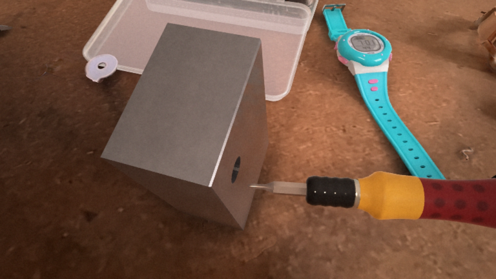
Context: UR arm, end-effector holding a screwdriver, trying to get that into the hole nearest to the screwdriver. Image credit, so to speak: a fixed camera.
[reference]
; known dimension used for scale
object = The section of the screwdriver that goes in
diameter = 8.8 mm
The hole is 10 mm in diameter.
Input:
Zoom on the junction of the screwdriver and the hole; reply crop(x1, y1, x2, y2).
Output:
crop(210, 100, 370, 260)
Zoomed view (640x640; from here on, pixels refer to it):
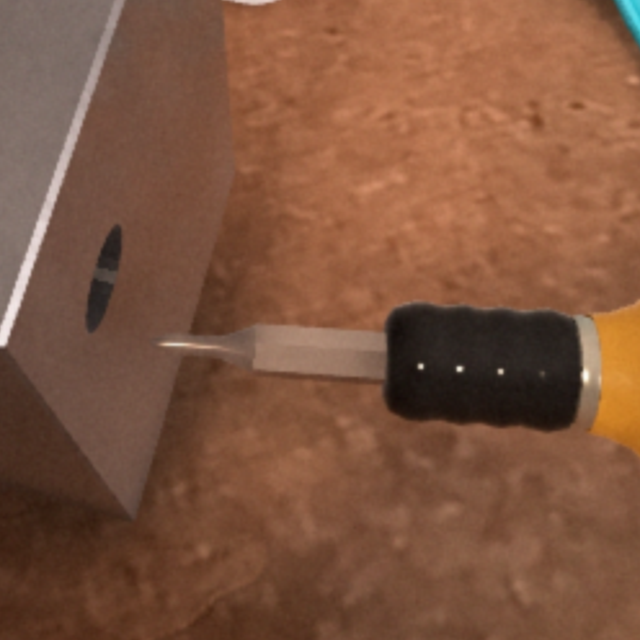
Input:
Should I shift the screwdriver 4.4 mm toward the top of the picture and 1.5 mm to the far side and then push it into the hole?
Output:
No. Tilt the screwdriver's rear end 11 degrees toward the bottom of the picture and 4 degrees to the near side, pivoting on its leading end. Then make that move, and guide it straight in.
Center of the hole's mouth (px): [104, 278]
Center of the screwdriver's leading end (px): [150, 342]
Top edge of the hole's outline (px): [119, 224]
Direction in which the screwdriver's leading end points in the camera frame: [-0.99, -0.05, 0.10]
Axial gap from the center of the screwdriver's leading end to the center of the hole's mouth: 5.6 mm
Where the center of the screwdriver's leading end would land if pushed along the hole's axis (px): [88, 326]
